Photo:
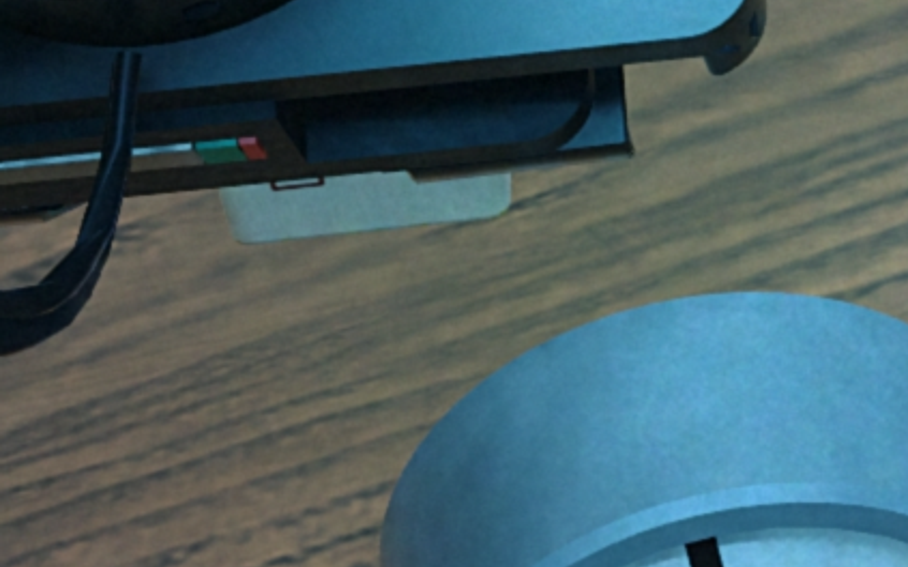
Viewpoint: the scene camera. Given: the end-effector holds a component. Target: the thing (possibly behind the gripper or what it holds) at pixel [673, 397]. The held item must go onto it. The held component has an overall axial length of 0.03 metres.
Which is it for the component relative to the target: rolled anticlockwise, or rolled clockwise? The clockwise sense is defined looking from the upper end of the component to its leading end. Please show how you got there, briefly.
Across its leading end, its midline runs from (237, 155) to (513, 124)
Matched to the target, that would run from (238, 169) to (511, 110)
So it's rolled about 9° clockwise
=> Clockwise
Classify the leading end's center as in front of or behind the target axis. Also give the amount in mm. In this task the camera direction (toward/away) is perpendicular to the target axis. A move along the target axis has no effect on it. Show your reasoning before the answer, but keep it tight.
Leading end at (374, 139), target at (673, 397)
Gap along the axis ≈ 40.6 mm
Pushed straight on, it lands at (444, 402)
Its miss has a component of 49.9 px away from the viewer
Scale that way ≈ 6.49 px/mm
Offset = 49.9 / 6.49 = 7.7 mm
=> Behind, 7.7 mm
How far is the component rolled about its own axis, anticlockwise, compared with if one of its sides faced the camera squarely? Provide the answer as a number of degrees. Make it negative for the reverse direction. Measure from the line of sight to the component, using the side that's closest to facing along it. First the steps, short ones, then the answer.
Across its leading end, its midline runs from (237, 155) to (513, 124)
Square to the camera, that would run from (238, 172) to (510, 107)
So it's rolled about 11° clockwise
=> -11
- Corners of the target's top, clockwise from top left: (574, 314), (725, 280), (777, 483), (620, 519)
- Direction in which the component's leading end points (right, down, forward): [0.14, 0.70, 0.70]
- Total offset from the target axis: 25.9 mm
